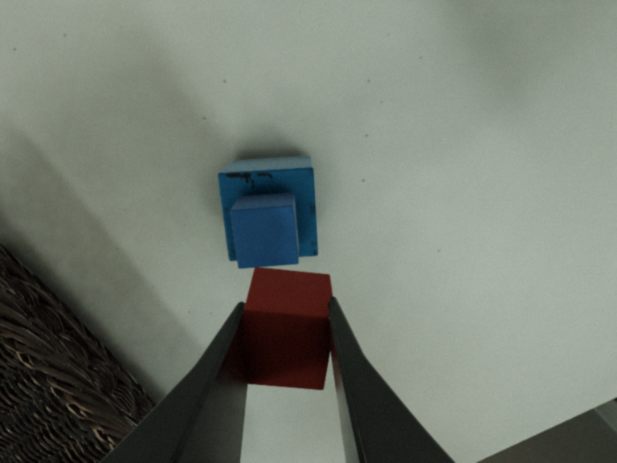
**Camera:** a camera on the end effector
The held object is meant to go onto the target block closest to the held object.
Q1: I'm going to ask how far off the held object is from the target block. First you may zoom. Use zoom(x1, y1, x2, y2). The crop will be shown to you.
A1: zoom(180, 190, 390, 400)
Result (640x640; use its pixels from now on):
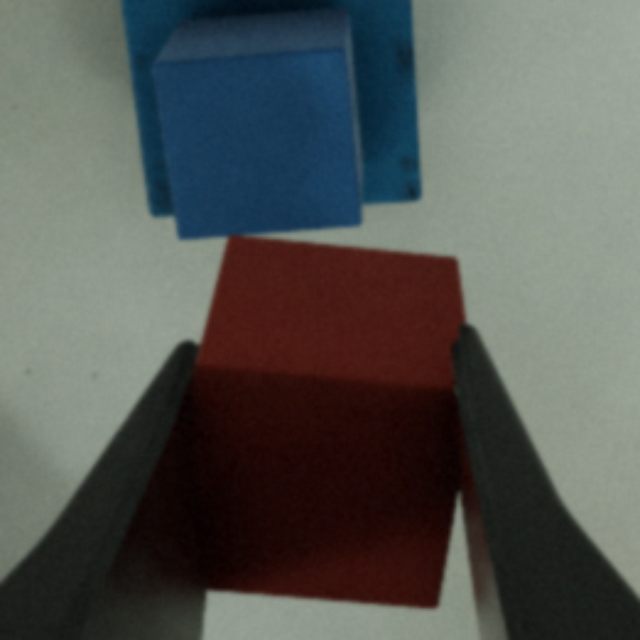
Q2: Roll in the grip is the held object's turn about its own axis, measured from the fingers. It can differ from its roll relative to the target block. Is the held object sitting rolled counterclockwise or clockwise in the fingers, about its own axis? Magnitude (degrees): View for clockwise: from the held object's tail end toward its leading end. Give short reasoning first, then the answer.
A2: Across its leading end, its midline runs from (220, 333) to (442, 355)
Square in the fingers, that would run from (220, 351) to (443, 337)
So it's rolled about 10° clockwise
Answer: clockwise, 10°
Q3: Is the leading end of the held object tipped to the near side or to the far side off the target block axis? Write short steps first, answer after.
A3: If it were straight, the held object would be seen about 29° from end-on
It's seen about 33° from end-on
Its tail end leans 33 - 29 = 4° to the far side, so its leading end points to the near side
Answer: near side
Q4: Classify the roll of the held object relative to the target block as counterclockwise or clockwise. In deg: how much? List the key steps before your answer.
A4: Across its leading end, its midline runs from (220, 333) to (442, 355)
Matched to the target block, that would run from (221, 352) to (443, 336)
So it's rolled about 11° clockwise
Answer: clockwise, 11°
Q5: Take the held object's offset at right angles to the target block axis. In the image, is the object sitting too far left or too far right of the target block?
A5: Right
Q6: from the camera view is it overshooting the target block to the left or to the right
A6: to the right
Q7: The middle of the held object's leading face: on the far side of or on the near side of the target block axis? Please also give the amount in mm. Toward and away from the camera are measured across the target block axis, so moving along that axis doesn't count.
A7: far side, 11.3 mm
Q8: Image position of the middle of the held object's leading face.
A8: (332, 344)
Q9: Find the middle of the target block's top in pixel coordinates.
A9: (259, 147)
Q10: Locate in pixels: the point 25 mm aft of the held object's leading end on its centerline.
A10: (324, 471)
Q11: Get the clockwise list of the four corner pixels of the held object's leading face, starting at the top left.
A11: (228, 232), (458, 255), (427, 447), (213, 427)
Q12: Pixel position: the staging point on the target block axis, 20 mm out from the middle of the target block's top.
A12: (245, 195)
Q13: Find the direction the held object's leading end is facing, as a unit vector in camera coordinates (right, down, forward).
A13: [-0.01, -0.38, 0.93]
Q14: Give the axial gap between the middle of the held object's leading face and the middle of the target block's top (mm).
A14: 37.5 mm
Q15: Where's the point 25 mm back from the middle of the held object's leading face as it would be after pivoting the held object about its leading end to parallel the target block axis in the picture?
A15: (324, 457)
